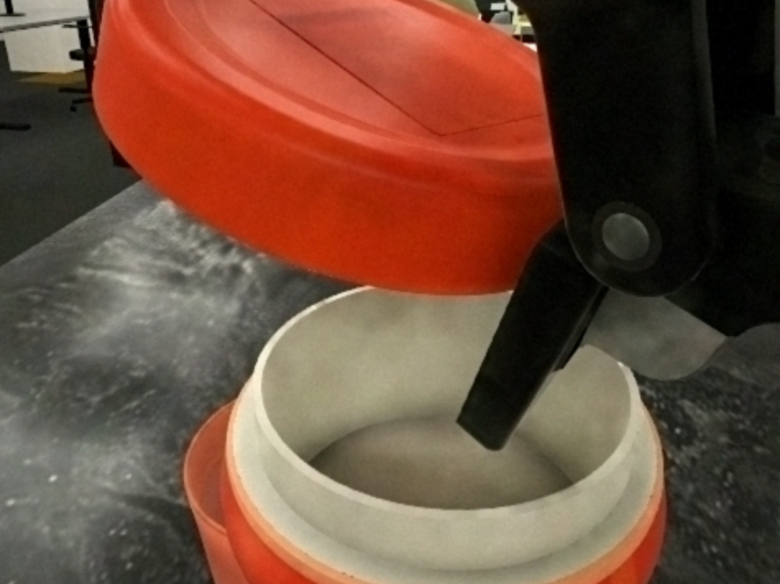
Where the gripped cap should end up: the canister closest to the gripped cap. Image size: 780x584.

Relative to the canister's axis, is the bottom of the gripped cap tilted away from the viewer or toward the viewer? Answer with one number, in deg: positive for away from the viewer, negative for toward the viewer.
11
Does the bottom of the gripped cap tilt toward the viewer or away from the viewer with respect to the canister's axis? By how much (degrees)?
11 degrees away
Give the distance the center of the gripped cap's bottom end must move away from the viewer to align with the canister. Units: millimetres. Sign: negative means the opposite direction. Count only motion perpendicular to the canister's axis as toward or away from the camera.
-4
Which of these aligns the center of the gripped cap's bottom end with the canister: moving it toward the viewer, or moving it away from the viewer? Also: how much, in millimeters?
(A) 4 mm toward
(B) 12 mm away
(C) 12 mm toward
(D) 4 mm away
A
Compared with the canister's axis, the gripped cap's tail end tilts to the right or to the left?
Right
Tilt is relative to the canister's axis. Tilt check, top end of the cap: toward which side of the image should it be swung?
Left
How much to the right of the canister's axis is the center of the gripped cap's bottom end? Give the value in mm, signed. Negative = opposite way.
-14
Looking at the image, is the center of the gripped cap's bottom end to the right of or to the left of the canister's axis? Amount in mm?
14 mm left
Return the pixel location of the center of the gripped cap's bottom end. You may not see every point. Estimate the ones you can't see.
(362, 127)
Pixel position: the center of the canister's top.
(443, 366)
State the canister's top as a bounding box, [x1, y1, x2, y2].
[253, 278, 642, 518]
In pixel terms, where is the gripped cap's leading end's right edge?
(581, 197)
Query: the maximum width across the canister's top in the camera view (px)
389
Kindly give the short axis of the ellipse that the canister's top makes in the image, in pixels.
239
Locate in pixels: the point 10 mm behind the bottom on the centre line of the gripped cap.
(382, 68)
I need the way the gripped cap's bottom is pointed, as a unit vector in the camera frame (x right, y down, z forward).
[-0.32, 0.79, 0.52]
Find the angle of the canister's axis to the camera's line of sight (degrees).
55
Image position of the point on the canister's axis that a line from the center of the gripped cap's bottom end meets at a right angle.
(454, 136)
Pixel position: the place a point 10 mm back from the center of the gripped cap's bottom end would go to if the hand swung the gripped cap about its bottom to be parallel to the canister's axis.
(361, 61)
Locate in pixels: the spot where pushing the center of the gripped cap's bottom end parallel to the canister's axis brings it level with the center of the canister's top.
(364, 351)
